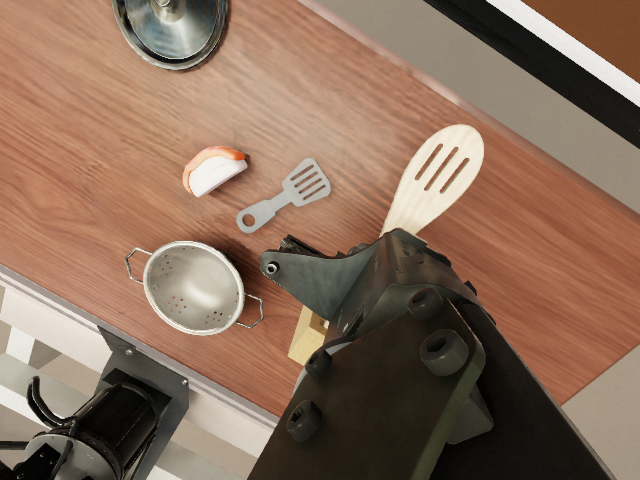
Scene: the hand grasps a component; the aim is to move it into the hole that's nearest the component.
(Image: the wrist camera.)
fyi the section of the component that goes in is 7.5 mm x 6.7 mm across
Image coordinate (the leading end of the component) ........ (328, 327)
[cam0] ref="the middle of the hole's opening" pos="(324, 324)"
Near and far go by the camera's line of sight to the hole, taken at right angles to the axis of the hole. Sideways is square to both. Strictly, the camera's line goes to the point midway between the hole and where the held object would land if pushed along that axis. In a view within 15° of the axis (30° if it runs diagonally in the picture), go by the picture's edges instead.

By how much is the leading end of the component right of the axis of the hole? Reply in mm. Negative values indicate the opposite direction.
3.0

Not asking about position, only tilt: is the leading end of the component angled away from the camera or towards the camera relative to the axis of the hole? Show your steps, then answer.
Leading end at (328, 327)
50 mm back along its center line: (365, 276)
If it were straight, that would be at (368, 273)
The difference has a component of 3.6 px towards the camera
At about 0.47 px/mm, that's 3.6 / 0.47 = 7.7 mm
Its tail end leans asin(7.7 / 50) = 9° that way, so its leading end points away from the camera
Answer: away
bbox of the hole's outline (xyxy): [319, 318, 330, 330]
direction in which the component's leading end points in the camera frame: [-0.46, 0.78, 0.43]
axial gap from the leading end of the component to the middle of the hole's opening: 1.9 mm
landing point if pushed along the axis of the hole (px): (326, 328)
